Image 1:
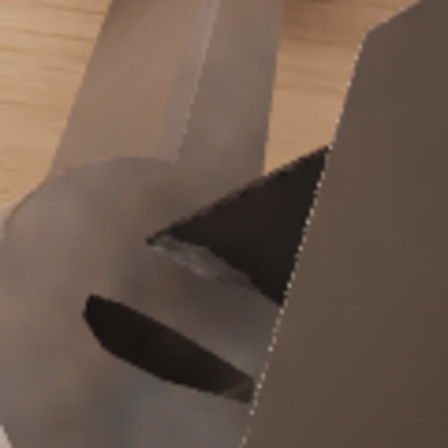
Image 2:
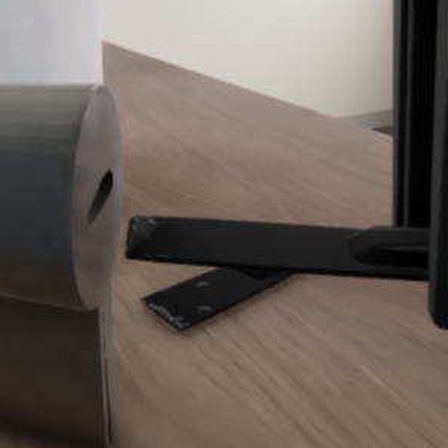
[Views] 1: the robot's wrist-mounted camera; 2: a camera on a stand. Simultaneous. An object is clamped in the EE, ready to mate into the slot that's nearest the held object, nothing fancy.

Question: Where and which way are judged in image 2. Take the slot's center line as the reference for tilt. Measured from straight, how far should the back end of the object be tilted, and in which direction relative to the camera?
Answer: 2°, away from the camera

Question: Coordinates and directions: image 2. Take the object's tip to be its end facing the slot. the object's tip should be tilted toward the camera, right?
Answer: yes

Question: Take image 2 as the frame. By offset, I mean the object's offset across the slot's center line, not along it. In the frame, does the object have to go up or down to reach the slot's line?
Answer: It has to go up in the frame.

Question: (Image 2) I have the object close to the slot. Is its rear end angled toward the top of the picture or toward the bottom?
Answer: Top

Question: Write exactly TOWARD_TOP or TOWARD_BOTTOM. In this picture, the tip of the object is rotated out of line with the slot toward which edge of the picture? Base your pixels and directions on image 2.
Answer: TOWARD_BOTTOM

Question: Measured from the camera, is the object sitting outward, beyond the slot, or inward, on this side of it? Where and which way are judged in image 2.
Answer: Outward
